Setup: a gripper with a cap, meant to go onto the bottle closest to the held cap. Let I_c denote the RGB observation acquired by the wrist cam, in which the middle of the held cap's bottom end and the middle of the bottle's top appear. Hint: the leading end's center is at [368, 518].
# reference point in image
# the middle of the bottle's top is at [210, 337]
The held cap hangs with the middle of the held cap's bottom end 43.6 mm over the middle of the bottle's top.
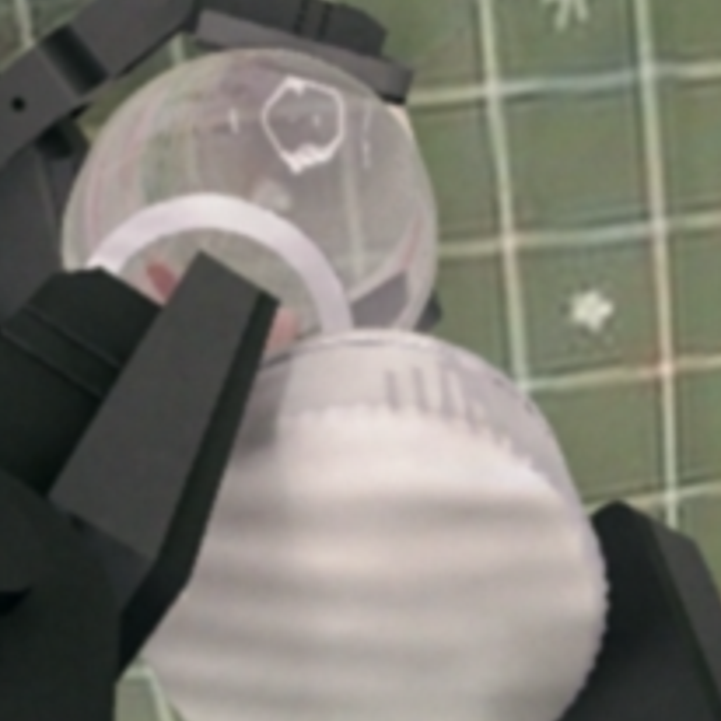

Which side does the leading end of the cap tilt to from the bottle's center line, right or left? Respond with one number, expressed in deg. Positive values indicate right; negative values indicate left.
0
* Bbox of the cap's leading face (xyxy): [168, 327, 569, 679]
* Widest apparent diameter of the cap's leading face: 401 px
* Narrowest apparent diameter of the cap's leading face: 350 px
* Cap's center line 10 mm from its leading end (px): [370, 584]
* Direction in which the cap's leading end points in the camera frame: [-0.08, -0.16, 0.98]
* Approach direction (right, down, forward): [-0.08, -0.16, 0.98]
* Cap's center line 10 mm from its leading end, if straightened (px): [370, 584]
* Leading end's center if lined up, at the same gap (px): [141, 510]
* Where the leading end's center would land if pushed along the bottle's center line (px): [363, 341]
